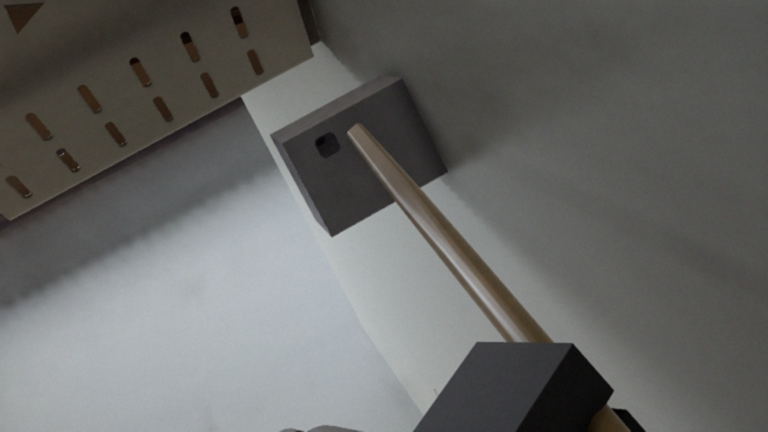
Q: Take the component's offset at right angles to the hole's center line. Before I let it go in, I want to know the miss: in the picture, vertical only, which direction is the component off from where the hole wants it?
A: Up
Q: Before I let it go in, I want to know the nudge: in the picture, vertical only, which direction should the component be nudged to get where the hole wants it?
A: Down
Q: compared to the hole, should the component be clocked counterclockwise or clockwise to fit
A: clockwise
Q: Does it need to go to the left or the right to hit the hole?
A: left
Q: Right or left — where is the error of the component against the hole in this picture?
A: Right
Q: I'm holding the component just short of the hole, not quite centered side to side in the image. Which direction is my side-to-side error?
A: Rightward.
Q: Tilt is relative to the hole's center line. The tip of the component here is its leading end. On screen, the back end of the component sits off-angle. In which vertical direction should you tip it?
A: Up
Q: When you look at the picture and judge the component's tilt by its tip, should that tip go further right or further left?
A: The tip should go further left.
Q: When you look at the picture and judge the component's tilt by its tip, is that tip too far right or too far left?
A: The tip is too far right.
